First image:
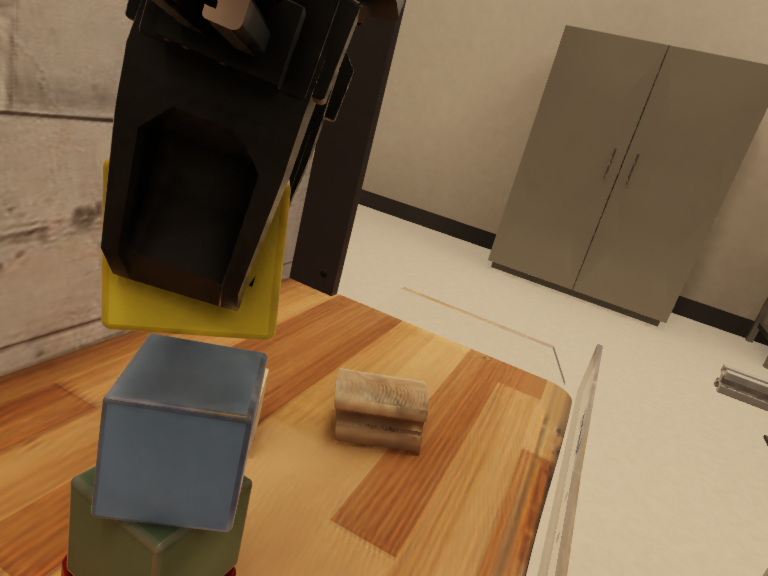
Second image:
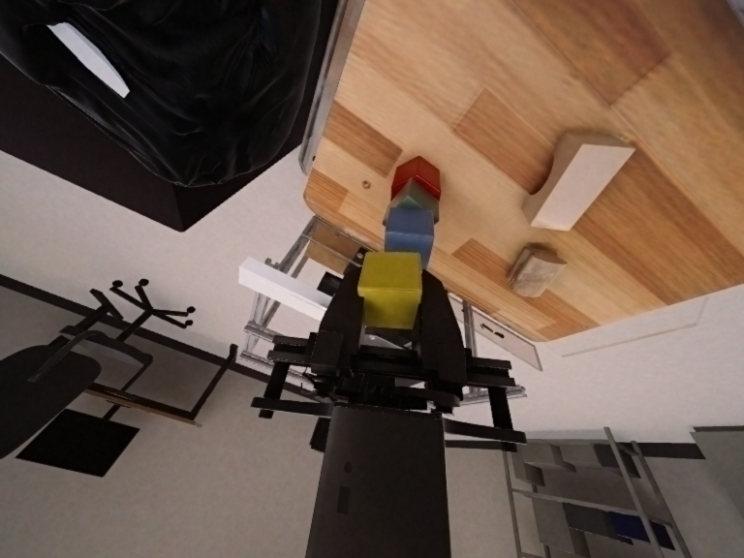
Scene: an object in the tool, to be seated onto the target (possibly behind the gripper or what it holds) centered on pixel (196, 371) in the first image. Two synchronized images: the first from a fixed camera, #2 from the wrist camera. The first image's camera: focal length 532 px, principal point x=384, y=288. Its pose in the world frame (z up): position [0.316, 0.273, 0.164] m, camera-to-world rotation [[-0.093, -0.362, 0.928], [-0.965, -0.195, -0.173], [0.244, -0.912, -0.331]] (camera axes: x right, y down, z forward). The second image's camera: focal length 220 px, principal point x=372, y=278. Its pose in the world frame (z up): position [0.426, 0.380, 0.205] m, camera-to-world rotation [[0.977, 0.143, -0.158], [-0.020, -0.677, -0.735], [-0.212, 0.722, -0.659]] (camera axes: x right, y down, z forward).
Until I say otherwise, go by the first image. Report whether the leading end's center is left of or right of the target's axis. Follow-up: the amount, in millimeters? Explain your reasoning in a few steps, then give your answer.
Leading end at x=201, y=309, target at x=196, y=371
Gap along the axis ≈ 18.0 mm
Pushed straight on, it lands at x=190, y=385
Its miss has a component of 4.0 px left
Scale that way ≈ 4.84 px/mm
Offset = 4.0 / 4.84 = 0.8 mm
Answer: 0.8 mm left
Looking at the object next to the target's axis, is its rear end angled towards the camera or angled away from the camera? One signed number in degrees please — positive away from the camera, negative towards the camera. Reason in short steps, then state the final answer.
Leading end at x=201, y=309
10 mm back along its center line: x=204, y=261
If it were straight, that would be at x=207, y=263
The difference has a component of 1.5 px away from the camera
At about 1.79 px/mm, that's 1.5 / 1.79 = 0.8 mm
Its rear end leans asin(0.8 / 10) = 5° that way, so its leading end points towards the camera
Answer: 5
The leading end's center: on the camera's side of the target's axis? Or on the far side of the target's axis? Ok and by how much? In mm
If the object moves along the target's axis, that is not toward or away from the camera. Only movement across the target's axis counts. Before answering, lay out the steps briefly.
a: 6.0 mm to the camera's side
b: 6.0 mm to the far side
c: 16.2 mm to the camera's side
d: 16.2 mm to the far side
The first image: leading end at x=201, y=309, target at x=196, y=371
The second image: leading end at x=393, y=271, target at x=406, y=252
Let g be the gap along the axis, d the offset away from the first image's camera, and s the offset to the right in the first image
s ≈ -0.8 mm
In the first image it looks 12.2 mm out along the axis: 0.85 g + 0.52 d = 12.2
In the second image it looks -6.0 mm across the axis (right is positive): 0.98 d + 0.18 s = -6.0
Solving: g = 18.0 mm, d = -6.0 mm
Answer: a
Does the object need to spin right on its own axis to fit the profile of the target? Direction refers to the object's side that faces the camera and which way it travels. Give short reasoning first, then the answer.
Across its leading end, its midline runs from x=122, y=303 to x=275, y=315
Matched to the target, that would run from x=124, y=301 to x=275, y=317
So it's rolled about 4° right
Answer: no
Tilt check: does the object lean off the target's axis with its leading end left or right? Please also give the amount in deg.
4 degrees right
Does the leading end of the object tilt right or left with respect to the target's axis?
right
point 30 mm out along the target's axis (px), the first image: x=215, y=245
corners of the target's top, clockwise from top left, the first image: x=148, y=330, x=269, y=351, x=253, y=420, x=100, y=397
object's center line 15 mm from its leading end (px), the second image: x=391, y=290
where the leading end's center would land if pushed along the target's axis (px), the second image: x=397, y=251
